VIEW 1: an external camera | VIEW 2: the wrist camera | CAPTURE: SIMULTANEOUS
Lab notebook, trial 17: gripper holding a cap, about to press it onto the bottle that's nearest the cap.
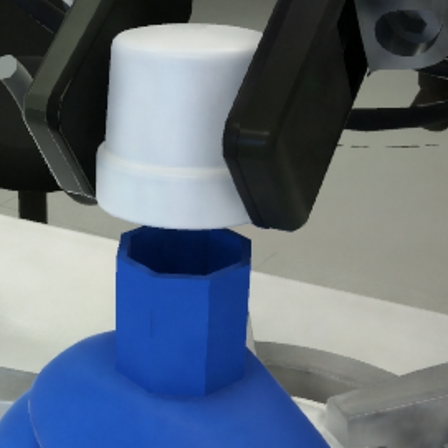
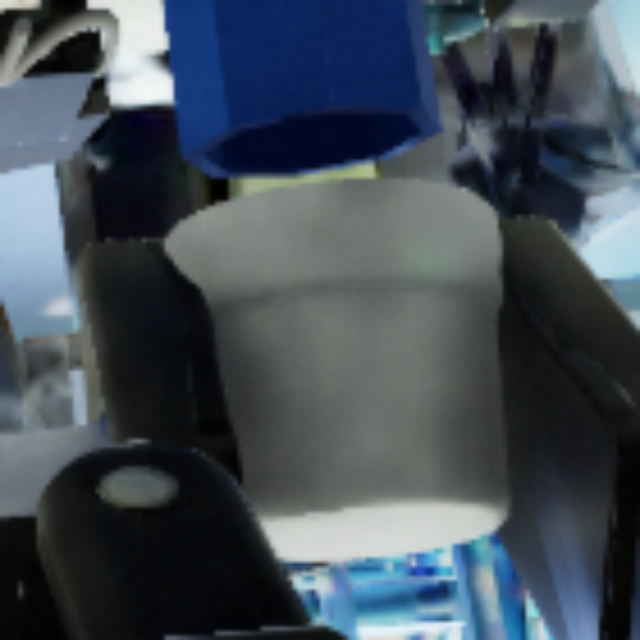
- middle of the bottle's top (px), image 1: (184, 248)
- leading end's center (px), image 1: (187, 201)
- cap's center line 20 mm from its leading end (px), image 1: (191, 58)
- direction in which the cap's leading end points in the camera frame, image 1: [0.01, 0.93, 0.36]
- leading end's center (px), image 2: (327, 234)
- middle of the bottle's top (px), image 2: (312, 143)
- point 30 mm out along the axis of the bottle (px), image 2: (369, 535)
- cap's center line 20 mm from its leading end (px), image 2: (356, 494)
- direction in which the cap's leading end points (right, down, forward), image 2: [-0.05, -0.93, 0.37]
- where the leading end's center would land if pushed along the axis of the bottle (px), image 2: (313, 143)
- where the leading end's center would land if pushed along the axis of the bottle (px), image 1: (185, 247)
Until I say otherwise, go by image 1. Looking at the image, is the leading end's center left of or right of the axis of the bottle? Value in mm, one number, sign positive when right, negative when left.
0
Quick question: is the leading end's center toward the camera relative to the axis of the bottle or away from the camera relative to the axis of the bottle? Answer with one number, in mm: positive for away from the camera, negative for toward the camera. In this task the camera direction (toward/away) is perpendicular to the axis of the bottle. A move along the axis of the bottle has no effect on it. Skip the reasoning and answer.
0
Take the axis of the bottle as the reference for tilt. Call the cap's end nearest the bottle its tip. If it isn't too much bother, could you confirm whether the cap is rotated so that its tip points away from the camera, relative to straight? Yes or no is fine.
No
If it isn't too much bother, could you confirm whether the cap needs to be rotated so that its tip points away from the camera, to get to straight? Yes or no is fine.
Yes
